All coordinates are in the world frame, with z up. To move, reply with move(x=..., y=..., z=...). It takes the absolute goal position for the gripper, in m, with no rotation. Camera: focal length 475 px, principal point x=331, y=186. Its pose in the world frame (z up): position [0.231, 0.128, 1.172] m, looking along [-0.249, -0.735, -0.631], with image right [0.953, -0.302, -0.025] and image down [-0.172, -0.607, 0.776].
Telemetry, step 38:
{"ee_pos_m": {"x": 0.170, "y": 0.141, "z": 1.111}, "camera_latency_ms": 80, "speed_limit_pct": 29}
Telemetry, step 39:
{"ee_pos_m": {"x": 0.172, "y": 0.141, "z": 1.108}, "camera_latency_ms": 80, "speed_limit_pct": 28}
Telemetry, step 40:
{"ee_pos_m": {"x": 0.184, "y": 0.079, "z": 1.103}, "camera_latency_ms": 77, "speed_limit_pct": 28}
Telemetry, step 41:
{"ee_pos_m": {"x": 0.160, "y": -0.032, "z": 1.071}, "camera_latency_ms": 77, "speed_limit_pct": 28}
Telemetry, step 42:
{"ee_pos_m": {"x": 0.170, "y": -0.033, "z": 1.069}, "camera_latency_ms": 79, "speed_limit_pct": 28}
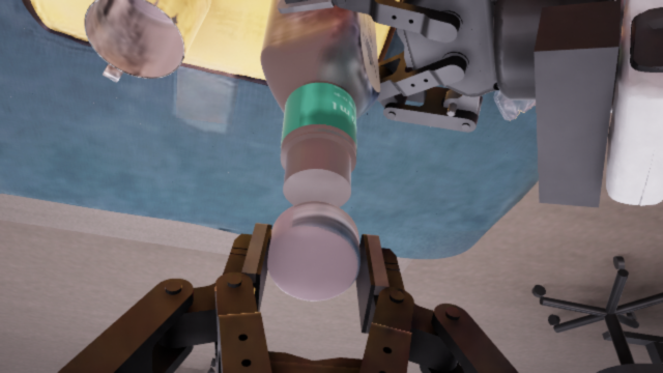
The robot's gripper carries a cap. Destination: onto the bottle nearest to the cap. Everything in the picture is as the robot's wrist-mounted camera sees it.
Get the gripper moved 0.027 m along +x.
move(x=0.197, y=-0.033, z=1.069)
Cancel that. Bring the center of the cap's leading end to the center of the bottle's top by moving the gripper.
move(x=0.173, y=-0.025, z=1.048)
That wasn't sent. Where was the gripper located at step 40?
{"x": 0.184, "y": 0.079, "z": 1.103}
